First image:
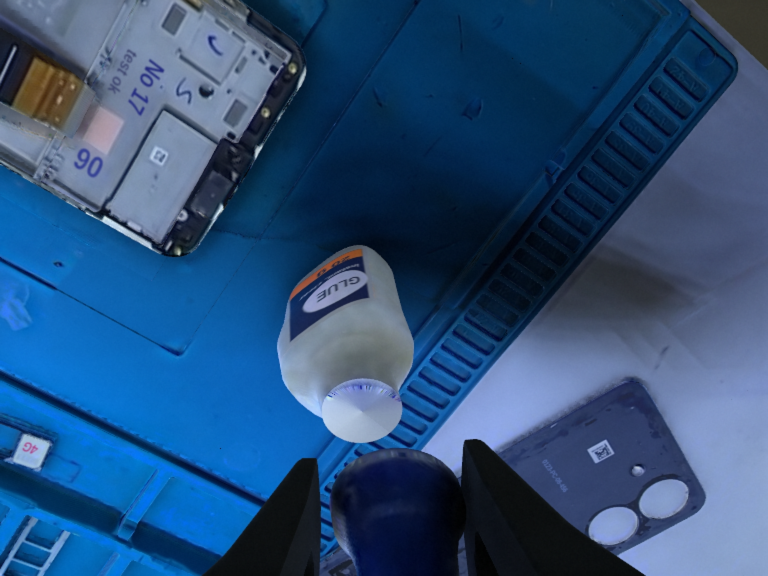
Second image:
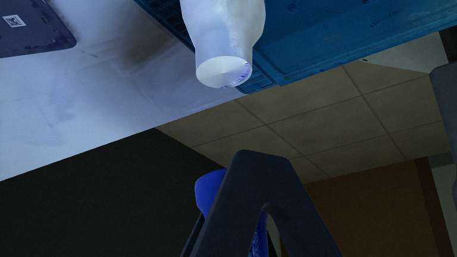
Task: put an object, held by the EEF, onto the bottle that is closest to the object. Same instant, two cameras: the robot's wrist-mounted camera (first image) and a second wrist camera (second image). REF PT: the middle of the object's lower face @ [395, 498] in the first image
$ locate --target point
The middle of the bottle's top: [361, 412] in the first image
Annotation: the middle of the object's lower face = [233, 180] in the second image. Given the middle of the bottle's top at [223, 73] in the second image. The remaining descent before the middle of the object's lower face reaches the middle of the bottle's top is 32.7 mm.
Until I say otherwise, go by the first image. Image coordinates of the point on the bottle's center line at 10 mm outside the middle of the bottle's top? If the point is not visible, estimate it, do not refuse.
[364, 439]

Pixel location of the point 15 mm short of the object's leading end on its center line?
[405, 561]

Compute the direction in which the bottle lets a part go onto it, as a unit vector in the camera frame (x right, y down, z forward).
[-0.08, -0.38, 0.92]

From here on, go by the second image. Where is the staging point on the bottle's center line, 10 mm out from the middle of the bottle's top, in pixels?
[224, 101]

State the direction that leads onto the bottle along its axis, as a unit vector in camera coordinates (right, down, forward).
[-0.04, -0.89, 0.45]

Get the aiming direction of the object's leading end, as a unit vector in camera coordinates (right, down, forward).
[-0.09, -0.90, 0.44]

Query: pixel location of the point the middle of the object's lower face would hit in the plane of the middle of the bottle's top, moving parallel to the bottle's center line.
[229, 82]

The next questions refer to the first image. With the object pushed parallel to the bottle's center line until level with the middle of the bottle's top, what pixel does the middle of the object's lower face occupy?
[380, 397]

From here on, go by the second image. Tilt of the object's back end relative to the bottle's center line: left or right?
right

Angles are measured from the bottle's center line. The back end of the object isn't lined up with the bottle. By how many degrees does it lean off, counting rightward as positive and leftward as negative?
+3°

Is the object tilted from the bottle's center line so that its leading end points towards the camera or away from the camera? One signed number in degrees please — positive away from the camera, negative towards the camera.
-1

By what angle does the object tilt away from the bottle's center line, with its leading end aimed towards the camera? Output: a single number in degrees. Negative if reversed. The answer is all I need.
1

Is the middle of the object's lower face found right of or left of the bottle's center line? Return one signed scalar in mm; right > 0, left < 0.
2

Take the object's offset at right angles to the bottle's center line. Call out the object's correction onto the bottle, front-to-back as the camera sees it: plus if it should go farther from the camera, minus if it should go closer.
-5 mm

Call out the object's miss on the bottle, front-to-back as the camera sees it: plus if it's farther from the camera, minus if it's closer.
+5 mm

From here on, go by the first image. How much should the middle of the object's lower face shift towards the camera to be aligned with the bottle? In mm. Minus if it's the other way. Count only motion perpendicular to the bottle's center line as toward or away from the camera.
-3

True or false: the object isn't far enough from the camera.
True
